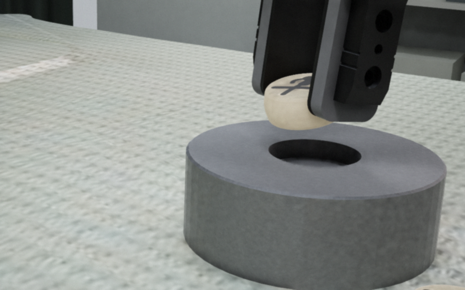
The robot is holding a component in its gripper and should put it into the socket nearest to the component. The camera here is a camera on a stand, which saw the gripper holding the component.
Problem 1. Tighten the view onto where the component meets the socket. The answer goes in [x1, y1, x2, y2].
[210, 20, 410, 220]
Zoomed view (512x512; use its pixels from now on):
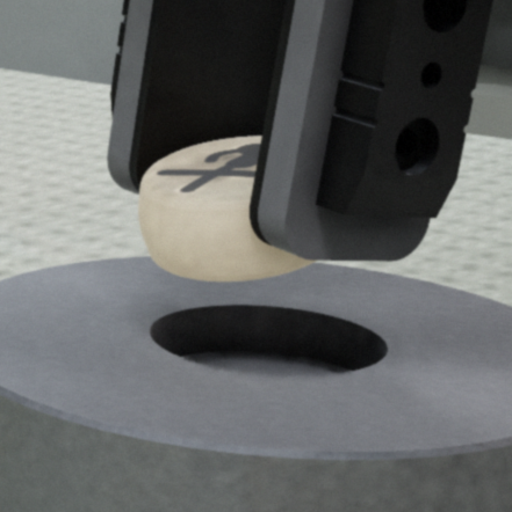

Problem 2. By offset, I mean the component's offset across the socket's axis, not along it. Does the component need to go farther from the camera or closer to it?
Farther from the camera, by 3 mm.

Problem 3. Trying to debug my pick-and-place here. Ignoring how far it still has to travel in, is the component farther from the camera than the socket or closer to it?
Closer

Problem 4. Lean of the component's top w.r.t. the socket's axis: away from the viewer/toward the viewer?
Toward

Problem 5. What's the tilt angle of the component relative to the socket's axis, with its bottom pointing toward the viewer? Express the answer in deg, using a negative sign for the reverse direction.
-7.9

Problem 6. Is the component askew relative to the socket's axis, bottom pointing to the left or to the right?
Right
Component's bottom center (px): [245, 247]
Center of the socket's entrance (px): [268, 338]
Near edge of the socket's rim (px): [266, 374]
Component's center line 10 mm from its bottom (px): [237, 171]
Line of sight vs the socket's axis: 73.2°
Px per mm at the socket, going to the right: 8.0
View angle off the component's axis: 68.3°
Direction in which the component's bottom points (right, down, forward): [0.14, 0.91, 0.39]
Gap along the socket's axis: 12 mm
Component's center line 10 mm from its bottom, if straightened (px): [251, 168]
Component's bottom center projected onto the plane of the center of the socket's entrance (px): [238, 342]
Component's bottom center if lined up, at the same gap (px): [275, 244]
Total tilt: 12.5°
